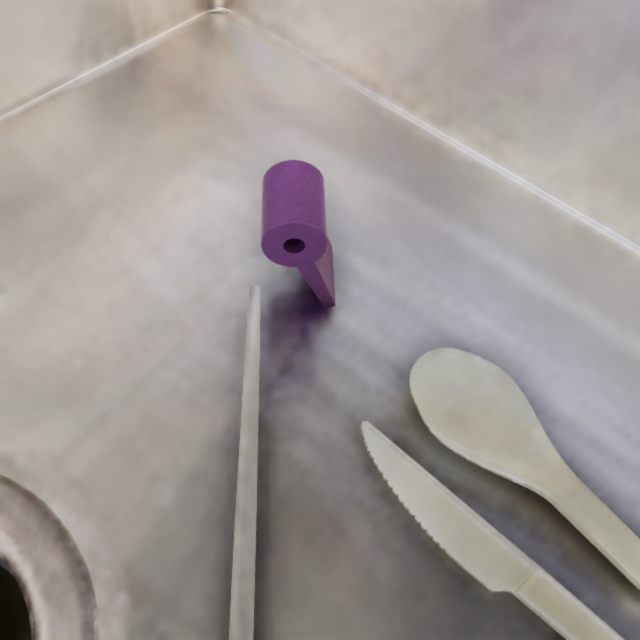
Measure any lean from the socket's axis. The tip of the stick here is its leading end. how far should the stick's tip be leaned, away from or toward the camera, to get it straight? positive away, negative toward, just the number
+5°

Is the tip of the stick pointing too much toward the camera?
Yes

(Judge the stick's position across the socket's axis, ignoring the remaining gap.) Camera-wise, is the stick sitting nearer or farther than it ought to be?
farther

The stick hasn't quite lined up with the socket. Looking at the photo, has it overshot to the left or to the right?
It has overshot to the left.
